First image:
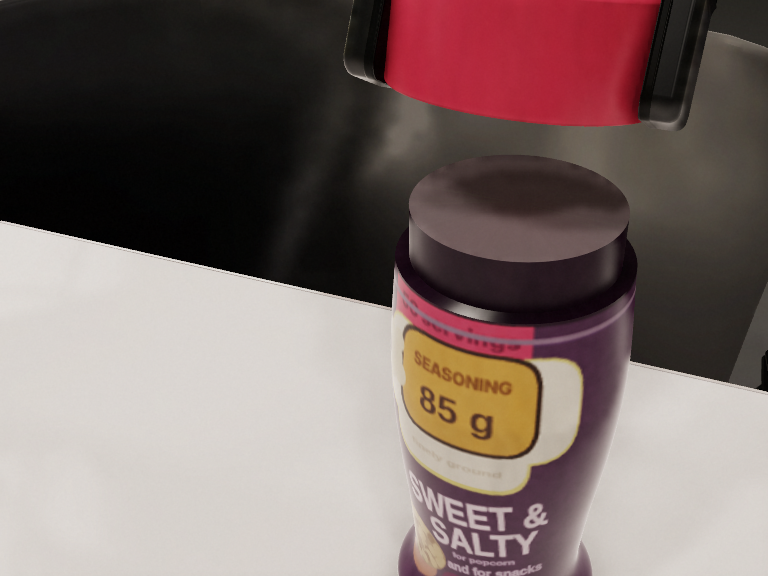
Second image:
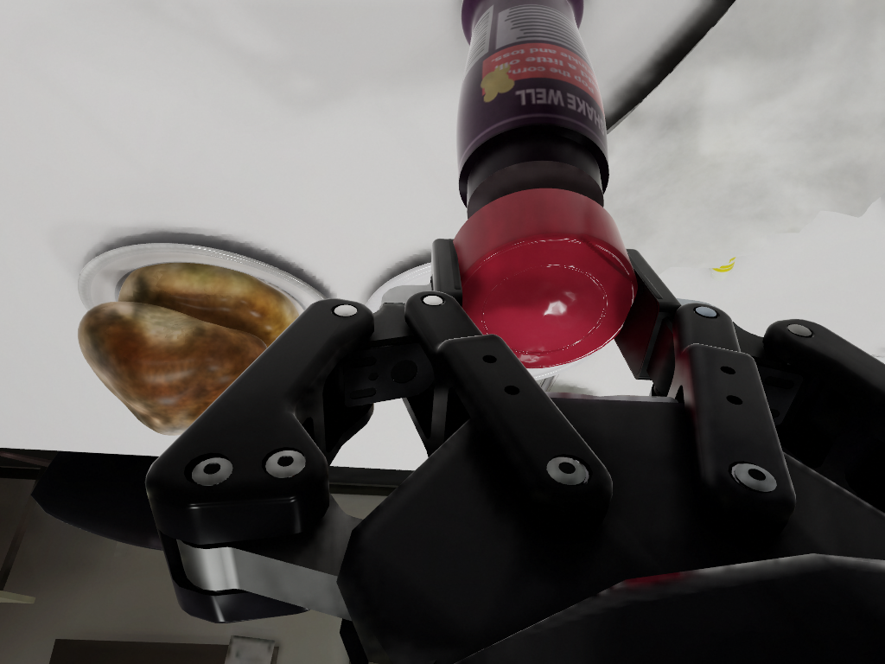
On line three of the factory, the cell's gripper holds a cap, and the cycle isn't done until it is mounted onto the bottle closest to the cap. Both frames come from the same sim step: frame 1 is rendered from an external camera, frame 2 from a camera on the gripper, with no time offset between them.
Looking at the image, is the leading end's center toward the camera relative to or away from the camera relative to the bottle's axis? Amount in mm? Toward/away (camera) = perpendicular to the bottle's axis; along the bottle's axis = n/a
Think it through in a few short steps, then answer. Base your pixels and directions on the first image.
The first image: leading end at [518, 93], bottle at [518, 203]
The second image: leading end at [533, 261], bottle at [534, 212]
Let g be the gap along the axis, d the offset away from the first image's camera, and s the offset to the right in the first image
s ≈ -1.2 mm
In the first image it looks 20.0 mm out along the axis: 0.88 g + 0.48 d = 20.0
In the second image it looks 13.9 mm out along the axis: 0.75 g - 0.67 d = 13.9
Solving: g = 21.1 mm, d = 2.9 mm
Final answer: 2.9 mm away
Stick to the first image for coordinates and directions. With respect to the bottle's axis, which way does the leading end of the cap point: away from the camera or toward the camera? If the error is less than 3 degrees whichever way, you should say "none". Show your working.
If it were straight, the cap would be seen about 67° from end-on
It's seen about 80° from end-on
Its tail end leans 80 - 67 = 13° away from the camera, so its leading end points toward the camera
Final answer: Toward
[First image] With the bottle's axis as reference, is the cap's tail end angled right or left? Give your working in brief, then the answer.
Leading end at [518, 93]
10 mm back along its center line: [527, 37]
If it were straight, that would be at [522, 39]
The difference has a component of 5.0 px right
At about 5.68 px/mm, that's 5.0 / 5.68 = 0.9 mm
Its tail end leans asin(0.9 / 10) = 5° that way, so its leading end points left
Final answer: Right
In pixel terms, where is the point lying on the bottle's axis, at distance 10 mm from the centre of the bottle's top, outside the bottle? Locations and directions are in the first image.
[521, 156]
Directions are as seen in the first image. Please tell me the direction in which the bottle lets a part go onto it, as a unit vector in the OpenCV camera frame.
[0.02, 0.83, 0.56]
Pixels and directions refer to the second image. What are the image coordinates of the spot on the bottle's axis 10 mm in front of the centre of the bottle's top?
[536, 237]
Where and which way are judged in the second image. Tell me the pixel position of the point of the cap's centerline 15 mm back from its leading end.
[540, 297]
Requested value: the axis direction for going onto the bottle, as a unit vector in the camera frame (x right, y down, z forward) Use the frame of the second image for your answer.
[0.03, -0.86, 0.51]
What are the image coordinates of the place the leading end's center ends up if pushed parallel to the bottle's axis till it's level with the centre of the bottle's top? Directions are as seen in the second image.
[530, 206]
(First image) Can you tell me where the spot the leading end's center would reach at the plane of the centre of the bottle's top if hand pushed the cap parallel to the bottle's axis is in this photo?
[512, 195]
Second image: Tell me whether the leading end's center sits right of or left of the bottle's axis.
Left
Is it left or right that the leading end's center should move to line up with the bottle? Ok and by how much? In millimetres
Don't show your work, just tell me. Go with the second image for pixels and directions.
1.2 mm right
